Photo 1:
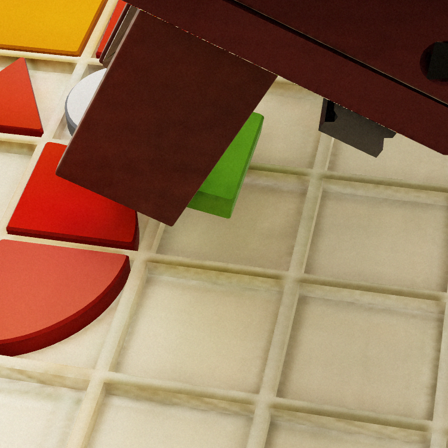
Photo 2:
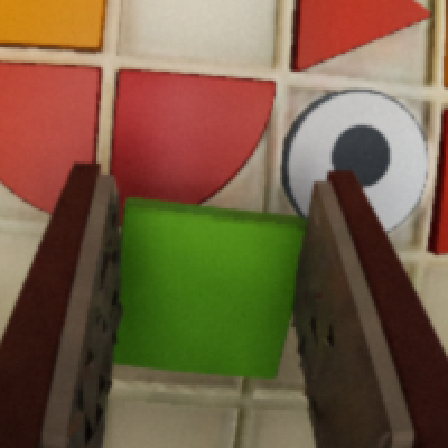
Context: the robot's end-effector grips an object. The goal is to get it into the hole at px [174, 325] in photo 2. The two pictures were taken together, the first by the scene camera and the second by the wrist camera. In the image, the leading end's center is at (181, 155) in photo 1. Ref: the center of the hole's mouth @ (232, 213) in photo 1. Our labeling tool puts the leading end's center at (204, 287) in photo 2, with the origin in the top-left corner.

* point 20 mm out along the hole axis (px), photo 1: (229, 137)
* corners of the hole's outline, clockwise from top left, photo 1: (181, 160), (311, 176), (289, 272), (149, 253)
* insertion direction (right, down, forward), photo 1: [0.05, 0.71, 0.71]
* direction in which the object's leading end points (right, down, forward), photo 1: [-0.11, 0.69, 0.72]
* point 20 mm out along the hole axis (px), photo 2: (172, 376)
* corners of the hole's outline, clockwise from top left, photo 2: (102, 243), (258, 256), (240, 397), (95, 385)
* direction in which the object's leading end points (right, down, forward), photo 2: [0.00, -0.20, 0.98]
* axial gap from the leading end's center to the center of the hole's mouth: 0.0104 m
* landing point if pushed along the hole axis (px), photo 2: (202, 269)
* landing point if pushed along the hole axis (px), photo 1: (184, 193)
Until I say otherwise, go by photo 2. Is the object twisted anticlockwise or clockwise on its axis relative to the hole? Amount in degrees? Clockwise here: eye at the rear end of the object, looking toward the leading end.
clockwise, 2 degrees
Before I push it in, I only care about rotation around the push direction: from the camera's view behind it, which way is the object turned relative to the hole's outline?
Clockwise
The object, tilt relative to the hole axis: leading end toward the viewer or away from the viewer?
toward
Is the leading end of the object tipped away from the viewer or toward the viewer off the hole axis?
toward
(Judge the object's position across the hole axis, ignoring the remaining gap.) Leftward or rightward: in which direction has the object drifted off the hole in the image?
Rightward
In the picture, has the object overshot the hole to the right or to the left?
It has overshot to the right.
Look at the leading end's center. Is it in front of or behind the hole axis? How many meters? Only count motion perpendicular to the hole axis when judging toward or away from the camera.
in front, 0.0101 m
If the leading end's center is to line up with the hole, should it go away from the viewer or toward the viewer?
away
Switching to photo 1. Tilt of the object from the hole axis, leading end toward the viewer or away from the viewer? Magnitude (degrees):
away, 2 degrees
